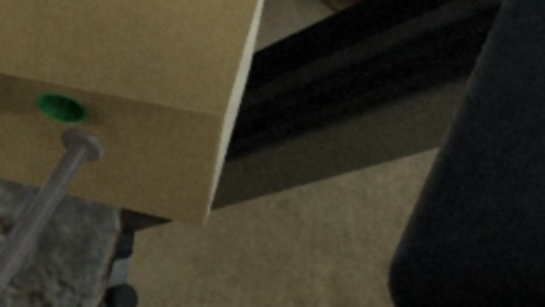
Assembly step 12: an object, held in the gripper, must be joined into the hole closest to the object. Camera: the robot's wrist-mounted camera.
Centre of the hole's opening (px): [61, 108]
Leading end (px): [86, 138]
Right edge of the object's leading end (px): [105, 149]
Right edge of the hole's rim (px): [84, 116]
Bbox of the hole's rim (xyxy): [39, 95, 84, 121]
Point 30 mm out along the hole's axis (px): [19, 226]
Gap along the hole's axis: 7 mm
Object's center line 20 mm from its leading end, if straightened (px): [57, 219]
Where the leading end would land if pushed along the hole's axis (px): [95, 111]
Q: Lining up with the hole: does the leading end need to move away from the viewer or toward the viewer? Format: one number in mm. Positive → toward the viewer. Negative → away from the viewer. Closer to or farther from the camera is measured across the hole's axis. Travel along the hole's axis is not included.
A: -3
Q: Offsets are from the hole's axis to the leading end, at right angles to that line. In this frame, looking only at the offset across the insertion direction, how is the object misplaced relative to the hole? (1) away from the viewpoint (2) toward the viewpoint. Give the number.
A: 2
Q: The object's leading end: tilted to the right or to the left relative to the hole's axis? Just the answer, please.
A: Right
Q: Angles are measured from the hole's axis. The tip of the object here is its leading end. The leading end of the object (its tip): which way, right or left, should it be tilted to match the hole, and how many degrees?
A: Left, 11.8°
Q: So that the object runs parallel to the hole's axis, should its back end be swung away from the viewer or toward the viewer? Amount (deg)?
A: Away, 1.4°
